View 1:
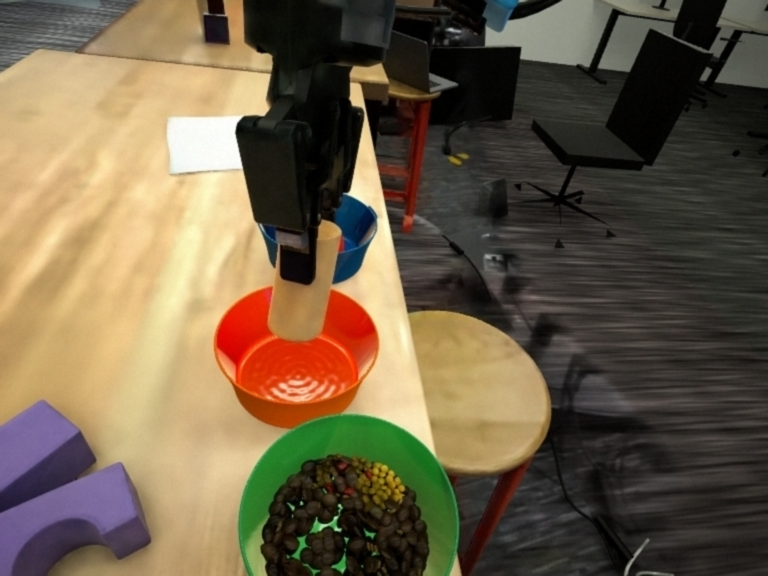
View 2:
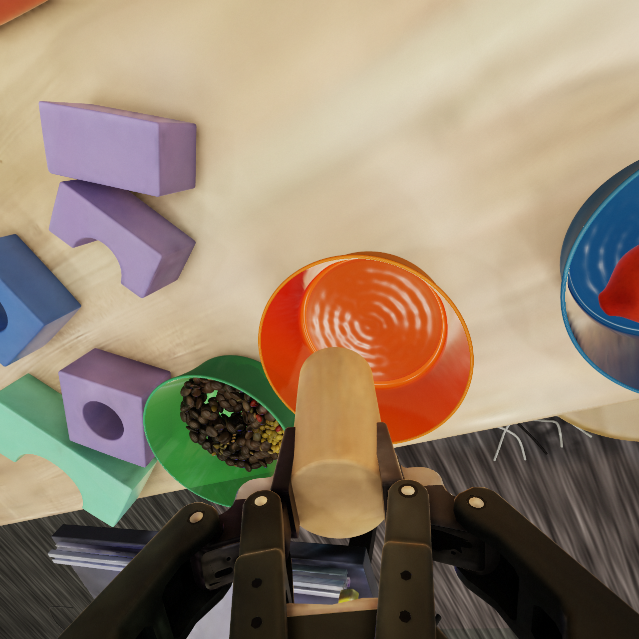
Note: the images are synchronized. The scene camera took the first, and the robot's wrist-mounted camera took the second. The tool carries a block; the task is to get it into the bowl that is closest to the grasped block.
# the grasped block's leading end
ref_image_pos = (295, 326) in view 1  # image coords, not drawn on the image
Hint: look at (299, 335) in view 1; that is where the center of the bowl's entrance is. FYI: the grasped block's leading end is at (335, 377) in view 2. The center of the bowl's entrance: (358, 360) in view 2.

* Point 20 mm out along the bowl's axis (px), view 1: (300, 316)
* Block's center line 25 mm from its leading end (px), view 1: (299, 296)
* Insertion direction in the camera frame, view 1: [-0.14, 0.75, 0.65]
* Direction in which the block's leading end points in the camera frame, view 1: [-0.22, 0.86, 0.47]
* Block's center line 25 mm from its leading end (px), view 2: (335, 408)
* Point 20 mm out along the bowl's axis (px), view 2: (351, 380)
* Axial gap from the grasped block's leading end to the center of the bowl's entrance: 18.7 mm
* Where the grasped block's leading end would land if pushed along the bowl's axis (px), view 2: (343, 359)
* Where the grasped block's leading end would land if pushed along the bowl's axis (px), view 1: (294, 343)
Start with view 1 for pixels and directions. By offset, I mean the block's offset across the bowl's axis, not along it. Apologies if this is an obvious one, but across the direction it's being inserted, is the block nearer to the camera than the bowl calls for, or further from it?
nearer
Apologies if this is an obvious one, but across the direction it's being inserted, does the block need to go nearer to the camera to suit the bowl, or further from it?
further
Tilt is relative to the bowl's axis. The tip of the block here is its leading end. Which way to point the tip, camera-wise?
Away from the camera.
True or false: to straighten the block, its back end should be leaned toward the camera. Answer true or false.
true
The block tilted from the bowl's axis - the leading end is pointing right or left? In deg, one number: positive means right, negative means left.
-6.2
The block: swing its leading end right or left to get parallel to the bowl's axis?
Right
